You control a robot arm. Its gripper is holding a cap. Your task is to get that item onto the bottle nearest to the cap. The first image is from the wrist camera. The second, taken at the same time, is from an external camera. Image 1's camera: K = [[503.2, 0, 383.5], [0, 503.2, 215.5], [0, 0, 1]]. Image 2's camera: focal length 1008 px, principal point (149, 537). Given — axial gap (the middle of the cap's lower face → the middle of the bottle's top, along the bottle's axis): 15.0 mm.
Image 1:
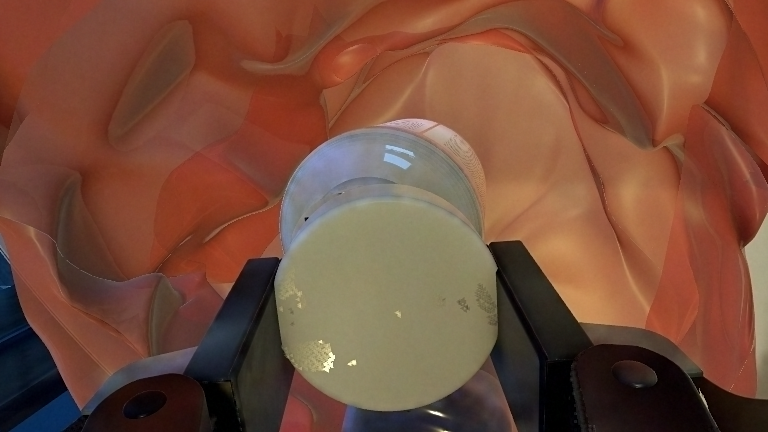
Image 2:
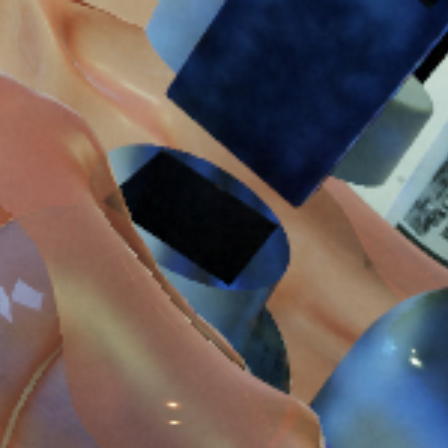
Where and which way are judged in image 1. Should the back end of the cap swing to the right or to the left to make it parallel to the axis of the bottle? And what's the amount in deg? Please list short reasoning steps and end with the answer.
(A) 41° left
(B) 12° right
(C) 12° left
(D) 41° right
Leading end at (387, 285)
10 mm back along its center line: (387, 307)
If it were straight, that would be at (375, 306)
The difference has a component of 11.9 px to the right
At about 5.74 px/mm, that's 11.9 / 5.74 = 2.1 mm
Its back end leans asin(2.1 / 10) = 12° that way, so its leading end points to the left
So: C
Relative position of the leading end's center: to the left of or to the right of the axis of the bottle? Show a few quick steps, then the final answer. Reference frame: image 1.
Leading end at (387, 285), bottle at (355, 260)
Gap along the axis ≈ 15.0 mm
Pushed straight on, it lands at (401, 261)
Its miss has a component of 46.0 px to the right
Scale that way ≈ 4.43 px/mm
Offset = 46.0 / 4.43 = 10.4 mm
So: right
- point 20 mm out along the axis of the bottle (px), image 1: (326, 293)
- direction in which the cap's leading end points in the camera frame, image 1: [0.00, -0.23, 0.97]
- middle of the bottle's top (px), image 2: (194, 214)
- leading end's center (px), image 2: (270, 101)
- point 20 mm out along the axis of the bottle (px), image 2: (257, 89)
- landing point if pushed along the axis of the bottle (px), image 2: (224, 189)
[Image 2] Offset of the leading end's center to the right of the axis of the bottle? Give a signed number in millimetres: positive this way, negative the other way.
2.2
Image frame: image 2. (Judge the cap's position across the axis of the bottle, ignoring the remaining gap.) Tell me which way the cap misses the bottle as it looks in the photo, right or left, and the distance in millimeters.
Right, 2.2 millimeters
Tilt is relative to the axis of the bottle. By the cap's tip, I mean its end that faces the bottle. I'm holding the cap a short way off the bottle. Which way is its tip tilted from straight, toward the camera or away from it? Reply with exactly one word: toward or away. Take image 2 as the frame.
toward
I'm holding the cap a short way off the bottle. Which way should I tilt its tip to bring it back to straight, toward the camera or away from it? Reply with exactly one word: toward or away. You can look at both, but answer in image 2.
away
